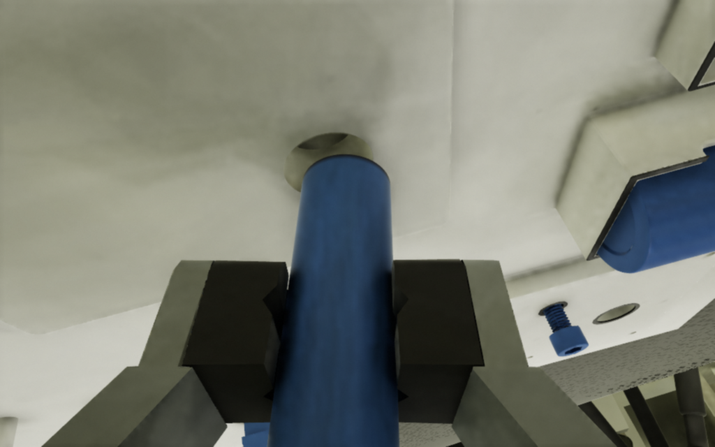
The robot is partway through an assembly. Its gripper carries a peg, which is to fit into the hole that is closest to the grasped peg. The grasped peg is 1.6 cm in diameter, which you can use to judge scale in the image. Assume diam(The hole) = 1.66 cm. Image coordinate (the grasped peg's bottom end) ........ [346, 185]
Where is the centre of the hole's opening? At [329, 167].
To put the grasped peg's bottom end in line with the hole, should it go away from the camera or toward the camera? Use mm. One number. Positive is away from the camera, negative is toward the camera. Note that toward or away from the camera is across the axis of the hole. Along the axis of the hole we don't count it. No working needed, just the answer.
0
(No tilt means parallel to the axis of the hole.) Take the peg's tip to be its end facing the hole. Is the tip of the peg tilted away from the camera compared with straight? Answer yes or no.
yes
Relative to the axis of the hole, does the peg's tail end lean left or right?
left
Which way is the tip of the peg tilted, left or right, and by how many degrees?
Right, 12.9 degrees
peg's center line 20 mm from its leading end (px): [341, 278]
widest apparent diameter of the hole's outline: 90 px
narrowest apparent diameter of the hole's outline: 60 px
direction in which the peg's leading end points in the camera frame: [0.02, -0.78, 0.63]
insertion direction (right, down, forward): [-0.21, -0.80, 0.56]
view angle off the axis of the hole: 48.0 degrees
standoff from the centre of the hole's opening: 5 mm
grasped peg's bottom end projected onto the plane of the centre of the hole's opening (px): [341, 165]
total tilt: 14.0 degrees
